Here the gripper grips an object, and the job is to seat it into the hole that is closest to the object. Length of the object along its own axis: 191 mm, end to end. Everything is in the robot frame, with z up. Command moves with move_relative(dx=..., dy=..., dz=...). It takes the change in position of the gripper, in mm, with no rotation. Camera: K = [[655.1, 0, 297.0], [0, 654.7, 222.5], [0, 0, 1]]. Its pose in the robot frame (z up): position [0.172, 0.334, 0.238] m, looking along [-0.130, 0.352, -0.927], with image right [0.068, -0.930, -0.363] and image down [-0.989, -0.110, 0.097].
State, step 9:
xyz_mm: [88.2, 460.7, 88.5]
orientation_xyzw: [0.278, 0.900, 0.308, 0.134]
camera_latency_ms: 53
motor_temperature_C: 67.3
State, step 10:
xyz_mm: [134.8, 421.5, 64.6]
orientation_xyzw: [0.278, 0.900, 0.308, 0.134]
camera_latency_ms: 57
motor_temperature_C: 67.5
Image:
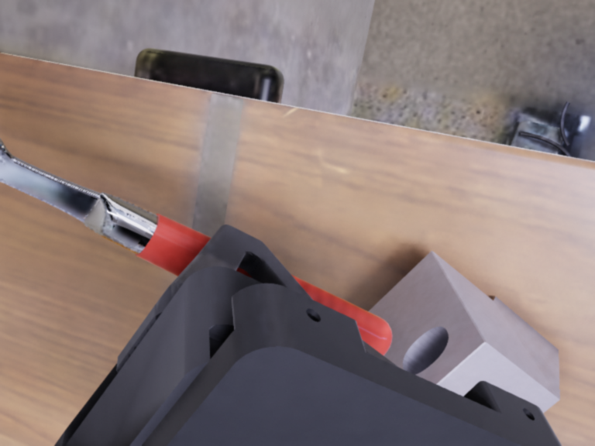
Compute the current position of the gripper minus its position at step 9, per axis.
[46.6, -39.2, -23.9]

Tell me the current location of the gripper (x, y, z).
[134.8, 421.5, 64.6]

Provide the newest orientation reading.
[0.278, 0.900, 0.308, 0.134]
